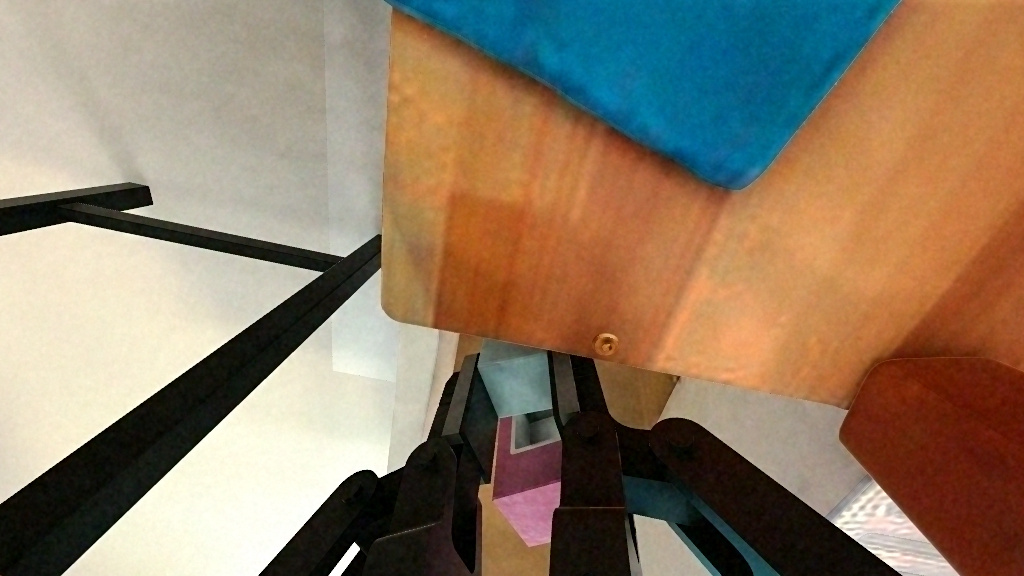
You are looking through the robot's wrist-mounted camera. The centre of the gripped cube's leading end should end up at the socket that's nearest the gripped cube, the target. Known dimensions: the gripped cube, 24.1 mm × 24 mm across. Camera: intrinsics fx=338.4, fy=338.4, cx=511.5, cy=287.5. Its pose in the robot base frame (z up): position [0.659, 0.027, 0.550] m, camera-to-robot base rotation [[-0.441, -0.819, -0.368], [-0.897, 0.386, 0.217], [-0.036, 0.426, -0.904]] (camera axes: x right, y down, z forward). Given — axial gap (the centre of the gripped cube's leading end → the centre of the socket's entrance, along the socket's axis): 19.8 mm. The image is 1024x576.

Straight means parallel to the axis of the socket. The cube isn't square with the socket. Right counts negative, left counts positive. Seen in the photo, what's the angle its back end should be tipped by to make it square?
9°

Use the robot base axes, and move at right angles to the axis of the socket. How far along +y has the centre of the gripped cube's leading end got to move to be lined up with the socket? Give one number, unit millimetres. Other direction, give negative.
3.6

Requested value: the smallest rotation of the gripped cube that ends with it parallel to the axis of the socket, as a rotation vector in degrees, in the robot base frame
[0, -1, 9]

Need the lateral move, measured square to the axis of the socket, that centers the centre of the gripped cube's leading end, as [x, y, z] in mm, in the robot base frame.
[0.0, 3.6, -6.3]

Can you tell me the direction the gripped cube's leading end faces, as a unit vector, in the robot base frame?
[-0.99, 0.16, 0.01]

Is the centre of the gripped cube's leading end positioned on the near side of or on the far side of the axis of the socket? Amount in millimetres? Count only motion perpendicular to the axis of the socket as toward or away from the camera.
7.1 mm to the near side

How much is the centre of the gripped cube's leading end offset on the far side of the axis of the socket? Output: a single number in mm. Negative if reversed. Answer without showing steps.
-7.1
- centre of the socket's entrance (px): (542, 415)
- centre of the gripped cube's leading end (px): (530, 390)
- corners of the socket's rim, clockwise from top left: (516, 402), (567, 385), (574, 431), (514, 450)
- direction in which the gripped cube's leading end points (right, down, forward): [0.29, 0.88, 0.39]
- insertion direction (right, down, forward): [0.44, 0.82, 0.37]
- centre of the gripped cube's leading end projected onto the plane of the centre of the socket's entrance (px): (551, 424)
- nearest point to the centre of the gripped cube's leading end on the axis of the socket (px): (522, 382)
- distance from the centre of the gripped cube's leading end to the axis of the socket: 7.2 mm
